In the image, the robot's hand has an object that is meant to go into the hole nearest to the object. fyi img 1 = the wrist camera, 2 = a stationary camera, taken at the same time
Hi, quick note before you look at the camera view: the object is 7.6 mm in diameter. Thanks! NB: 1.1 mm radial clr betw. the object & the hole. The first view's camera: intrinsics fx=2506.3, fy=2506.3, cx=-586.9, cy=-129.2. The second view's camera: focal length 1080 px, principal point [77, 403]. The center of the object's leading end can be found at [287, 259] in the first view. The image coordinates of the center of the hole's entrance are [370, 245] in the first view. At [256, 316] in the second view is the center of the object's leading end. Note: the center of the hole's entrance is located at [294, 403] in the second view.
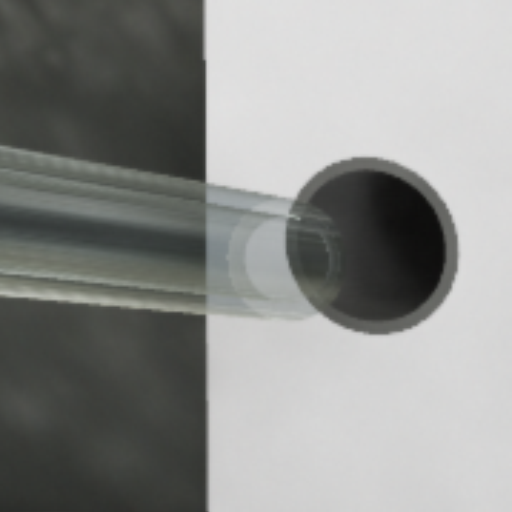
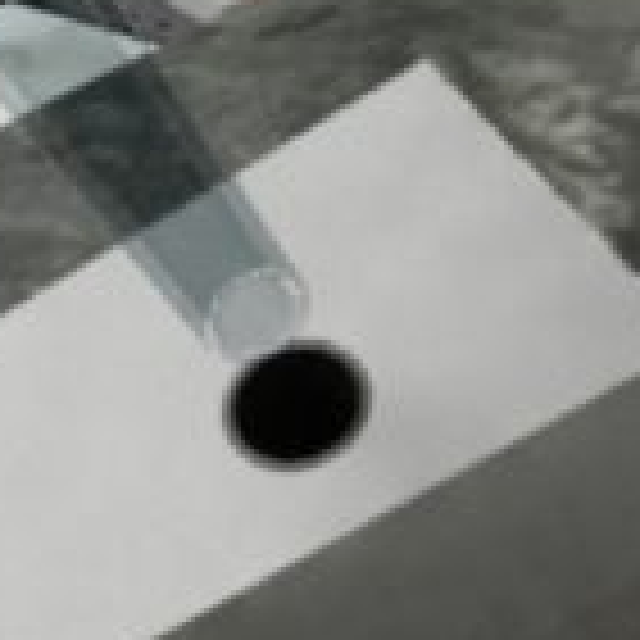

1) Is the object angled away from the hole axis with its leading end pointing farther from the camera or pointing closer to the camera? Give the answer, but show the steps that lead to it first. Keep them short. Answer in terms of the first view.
Leading end at [287, 259]
30 mm back along its center line: [60, 228]
If it were straight, that would be at [40, 287]
The difference has a component of 26.9 px closer to the camera
At about 16.74 px/mm, that's 26.9 / 16.74 = 1.6 mm
Its back end leans asin(1.6 / 30) = 3° that way, so its leading end points farther from the camera
So: Farther
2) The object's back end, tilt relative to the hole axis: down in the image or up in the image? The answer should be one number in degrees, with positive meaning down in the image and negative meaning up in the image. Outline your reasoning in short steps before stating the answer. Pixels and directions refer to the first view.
Leading end at [287, 259]
30 mm back along its center line: [60, 228]
If it were straight, that would be at [40, 287]
The difference has a component of 56.4 px up in the image
At about 19.12 px/mm, that's 56.4 / 19.12 = 2.9 mm
Its back end leans asin(2.9 / 30) = 6° that way, so its leading end points down in the image
So: -6
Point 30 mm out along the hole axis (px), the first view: [150, 269]
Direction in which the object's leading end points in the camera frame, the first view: [0.66, 0.17, 0.73]
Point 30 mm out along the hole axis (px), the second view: [164, 146]
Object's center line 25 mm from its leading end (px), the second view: [69, 68]
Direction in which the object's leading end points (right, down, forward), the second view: [0.50, 0.44, 0.75]
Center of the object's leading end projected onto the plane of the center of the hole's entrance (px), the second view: [298, 401]
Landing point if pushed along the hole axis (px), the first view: [369, 250]
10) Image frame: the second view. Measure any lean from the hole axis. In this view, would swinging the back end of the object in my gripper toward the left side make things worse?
Yes
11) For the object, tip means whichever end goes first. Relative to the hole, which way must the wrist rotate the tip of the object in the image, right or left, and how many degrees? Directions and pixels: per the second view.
Left, 6 degrees
